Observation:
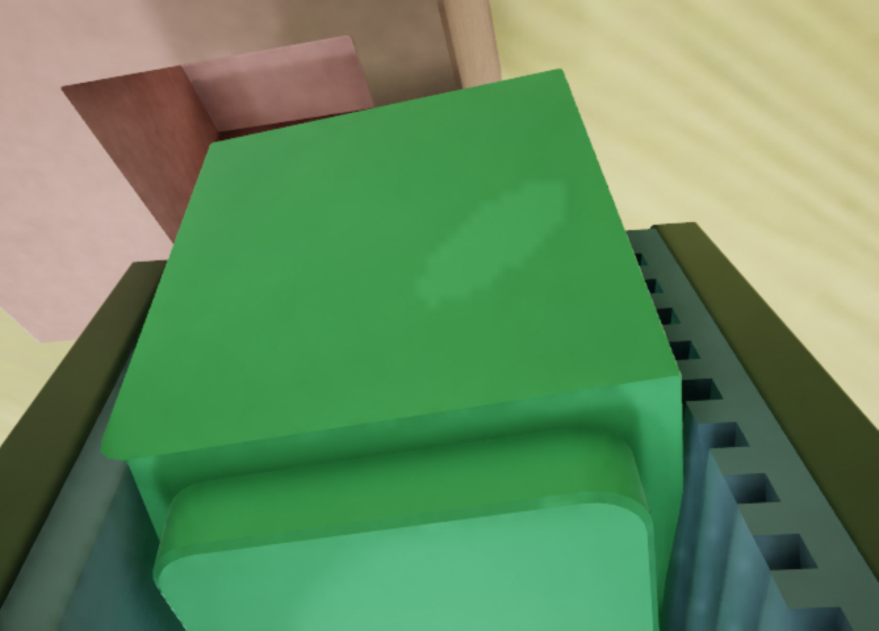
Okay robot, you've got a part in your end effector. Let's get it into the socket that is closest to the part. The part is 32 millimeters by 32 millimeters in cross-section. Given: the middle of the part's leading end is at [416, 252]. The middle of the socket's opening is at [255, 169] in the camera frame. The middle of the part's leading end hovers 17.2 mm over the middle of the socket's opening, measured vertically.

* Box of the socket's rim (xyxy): [59, 34, 419, 265]
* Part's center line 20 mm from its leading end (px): [421, 391]
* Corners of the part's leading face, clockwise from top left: [209, 142], [562, 66], [591, 345], [307, 391]
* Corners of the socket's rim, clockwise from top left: [59, 86], [349, 34], [419, 238], [189, 265]
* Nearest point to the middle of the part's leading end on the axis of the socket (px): [234, 287]
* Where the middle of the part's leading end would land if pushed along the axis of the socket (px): [421, 129]

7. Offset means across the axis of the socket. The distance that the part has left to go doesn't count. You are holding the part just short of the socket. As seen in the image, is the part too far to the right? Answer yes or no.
Yes

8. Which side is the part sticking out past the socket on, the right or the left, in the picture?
right

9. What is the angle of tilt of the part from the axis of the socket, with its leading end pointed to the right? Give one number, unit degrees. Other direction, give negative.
0

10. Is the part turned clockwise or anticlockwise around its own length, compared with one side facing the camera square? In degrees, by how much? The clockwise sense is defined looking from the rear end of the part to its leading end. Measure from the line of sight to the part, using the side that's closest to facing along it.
Anticlockwise, 10 degrees

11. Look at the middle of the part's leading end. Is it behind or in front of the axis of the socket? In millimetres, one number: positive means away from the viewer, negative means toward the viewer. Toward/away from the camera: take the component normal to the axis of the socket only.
-10.0

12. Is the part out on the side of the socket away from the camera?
No

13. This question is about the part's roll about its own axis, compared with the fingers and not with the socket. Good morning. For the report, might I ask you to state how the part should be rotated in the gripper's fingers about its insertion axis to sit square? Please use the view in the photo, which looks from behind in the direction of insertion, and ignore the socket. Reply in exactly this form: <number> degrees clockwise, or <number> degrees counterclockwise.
8 degrees clockwise

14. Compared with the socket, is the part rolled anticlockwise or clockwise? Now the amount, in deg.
Clockwise, 1 degree

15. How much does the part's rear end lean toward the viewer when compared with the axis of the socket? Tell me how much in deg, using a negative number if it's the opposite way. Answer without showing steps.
18

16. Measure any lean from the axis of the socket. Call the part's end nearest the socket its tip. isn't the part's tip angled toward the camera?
no
